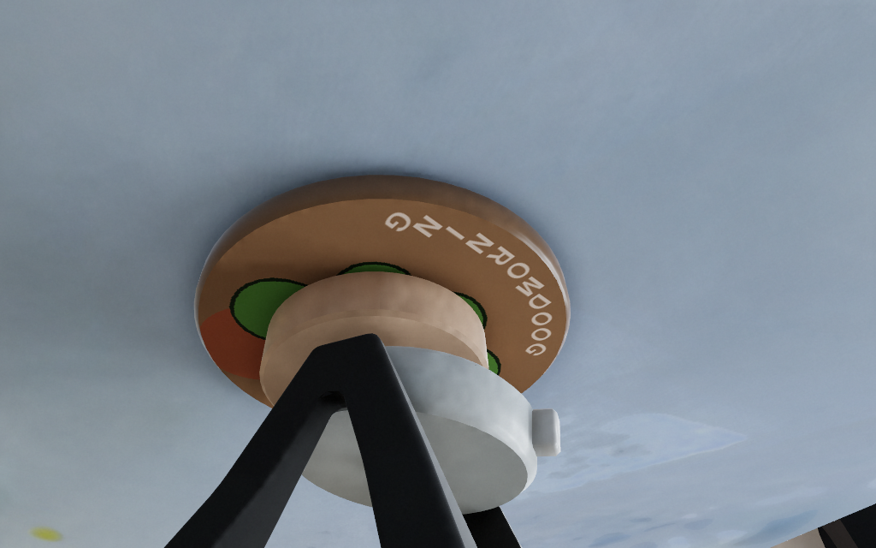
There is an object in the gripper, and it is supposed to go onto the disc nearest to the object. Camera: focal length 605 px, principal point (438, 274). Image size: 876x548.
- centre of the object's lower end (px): (414, 408)
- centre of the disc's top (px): (376, 387)
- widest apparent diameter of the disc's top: 232 px
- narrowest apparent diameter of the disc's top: 131 px
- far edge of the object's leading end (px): (412, 458)
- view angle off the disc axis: 56 degrees
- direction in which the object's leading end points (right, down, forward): [0.10, -0.74, 0.66]
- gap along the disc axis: 9 mm
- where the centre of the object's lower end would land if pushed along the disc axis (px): (414, 378)
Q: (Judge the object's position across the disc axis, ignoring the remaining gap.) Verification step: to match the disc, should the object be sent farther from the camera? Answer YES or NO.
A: YES
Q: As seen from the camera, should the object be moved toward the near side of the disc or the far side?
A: far
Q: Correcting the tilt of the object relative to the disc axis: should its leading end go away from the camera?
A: yes
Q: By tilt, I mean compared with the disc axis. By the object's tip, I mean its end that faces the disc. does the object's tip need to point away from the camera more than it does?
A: yes
